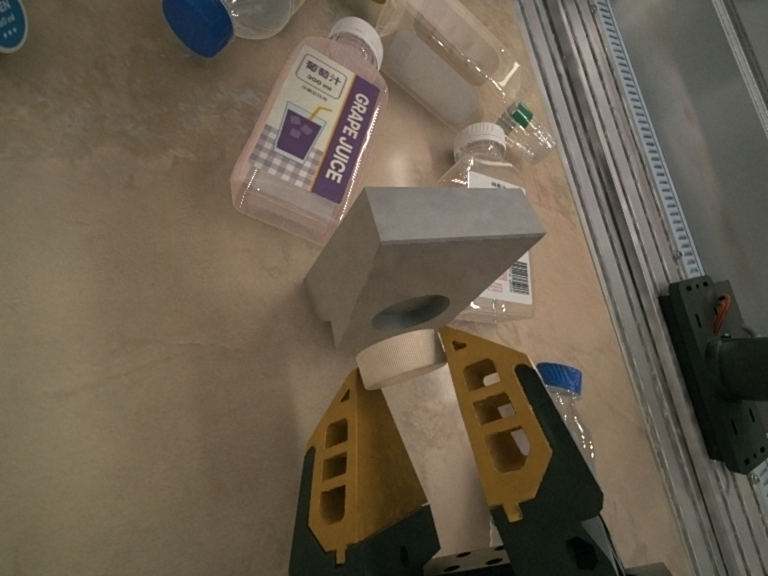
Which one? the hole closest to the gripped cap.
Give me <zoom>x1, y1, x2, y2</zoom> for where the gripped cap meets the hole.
<zoom>300, 190, 530, 420</zoom>
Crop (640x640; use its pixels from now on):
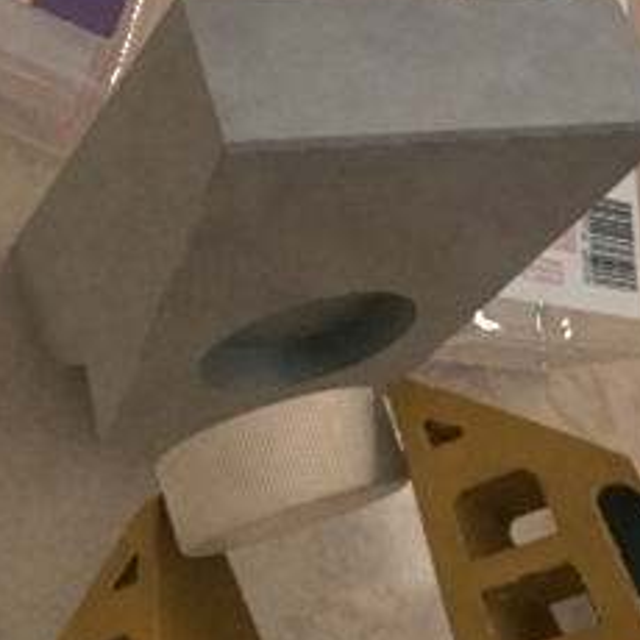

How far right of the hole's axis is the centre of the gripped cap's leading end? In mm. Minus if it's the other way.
-9.6

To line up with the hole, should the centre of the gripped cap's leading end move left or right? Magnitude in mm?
right, 9.6 mm

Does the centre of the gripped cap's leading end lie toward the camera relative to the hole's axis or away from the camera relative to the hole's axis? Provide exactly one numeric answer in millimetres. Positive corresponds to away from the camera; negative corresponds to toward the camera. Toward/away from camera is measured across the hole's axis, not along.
-1.9

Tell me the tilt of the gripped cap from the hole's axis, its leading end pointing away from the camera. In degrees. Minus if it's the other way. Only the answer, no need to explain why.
-3.6

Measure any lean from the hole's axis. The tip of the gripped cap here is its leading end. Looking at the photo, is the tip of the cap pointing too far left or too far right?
It's pointing too far left.

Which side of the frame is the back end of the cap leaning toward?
Right
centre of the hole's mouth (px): (308, 346)
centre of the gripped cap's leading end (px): (270, 432)
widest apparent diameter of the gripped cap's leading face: 237 px
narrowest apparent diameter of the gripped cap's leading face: 47 px
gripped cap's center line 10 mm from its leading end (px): (291, 496)
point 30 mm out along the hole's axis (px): (366, 532)

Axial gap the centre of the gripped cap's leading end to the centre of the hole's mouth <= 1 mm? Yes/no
no
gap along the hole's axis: 12.3 mm
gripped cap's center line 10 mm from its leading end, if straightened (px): (288, 497)
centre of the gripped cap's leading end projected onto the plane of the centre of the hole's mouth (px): (249, 359)
